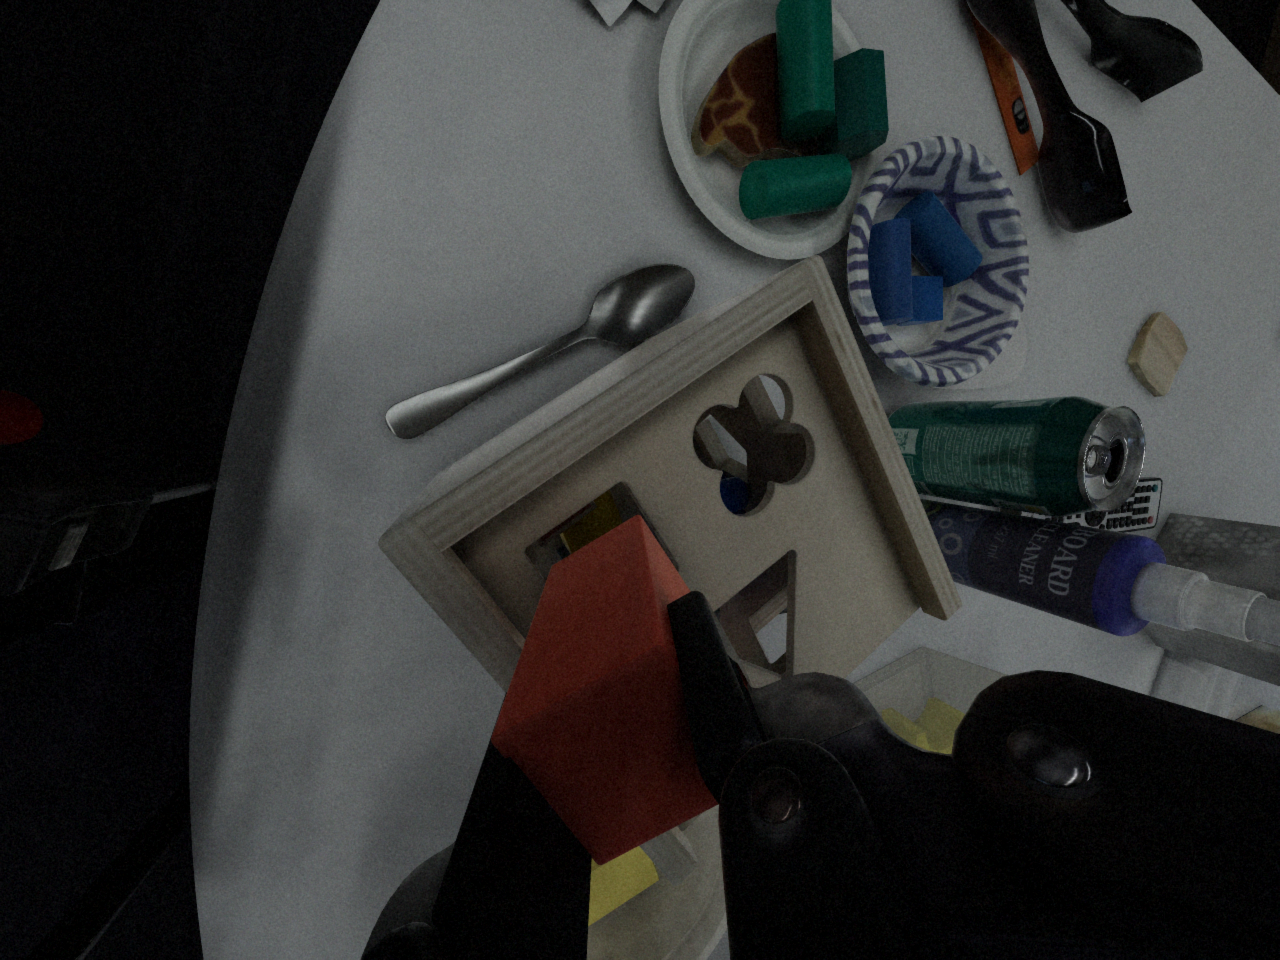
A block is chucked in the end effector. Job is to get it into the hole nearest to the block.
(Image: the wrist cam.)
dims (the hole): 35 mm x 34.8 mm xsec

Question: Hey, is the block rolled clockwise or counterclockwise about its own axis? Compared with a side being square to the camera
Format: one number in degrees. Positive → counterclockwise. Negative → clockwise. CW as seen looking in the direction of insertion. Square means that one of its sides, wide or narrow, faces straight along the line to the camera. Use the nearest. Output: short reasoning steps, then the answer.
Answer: Across its leading end, its midline runs from [579, 605] to [666, 553]
Square to the camera, that would run from [570, 581] to [673, 578]
So it's rolled about 32° counterclockwise
=> 32

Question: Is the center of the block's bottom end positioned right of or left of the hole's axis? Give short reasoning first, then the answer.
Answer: Leading end at [622, 580], hole at [606, 561]
Gap along the axis ≈ 7.8 mm
Pushed straight in, it lands at [614, 571]
Its miss has a component of 8.0 px right
Scale that way ≈ 3.3 px/mm
Offset = 8.0 / 3.3 = 2.4 mm
=> right

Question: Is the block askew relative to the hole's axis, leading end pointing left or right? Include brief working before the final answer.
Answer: Leading end at [622, 580]
50 mm back along its center line: [624, 713]
If it were straight, that would be at [708, 675]
The difference has a component of 80.1 px left
At about 5.55 px/mm, that's 80.1 / 5.55 = 14.4 mm
Its rear end leans asin(14.4 / 50) = 17° that way, so its leading end points right
=> right

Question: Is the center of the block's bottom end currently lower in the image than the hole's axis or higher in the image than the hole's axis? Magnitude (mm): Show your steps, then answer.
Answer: Leading end at [622, 580], hole at [606, 561]
Gap along the axis ≈ 7.8 mm
Pushed straight in, it lands at [614, 571]
Its miss has a component of 11.0 px down in the image
Scale that way ≈ 3.29 px/mm
Offset = 11.0 / 3.29 = 3.3 mm
=> 3.3 mm lower

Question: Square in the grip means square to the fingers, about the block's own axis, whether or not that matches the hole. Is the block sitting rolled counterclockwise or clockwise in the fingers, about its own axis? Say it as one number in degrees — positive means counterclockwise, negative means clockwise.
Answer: 2

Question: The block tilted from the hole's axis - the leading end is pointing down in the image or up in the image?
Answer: up
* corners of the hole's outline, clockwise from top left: [521, 551], [623, 478], [681, 570], [590, 642]
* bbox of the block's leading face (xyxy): [550, 511, 692, 644]
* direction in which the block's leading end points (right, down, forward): [-0.05, -0.23, 0.97]
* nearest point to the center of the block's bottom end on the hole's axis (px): [614, 569]
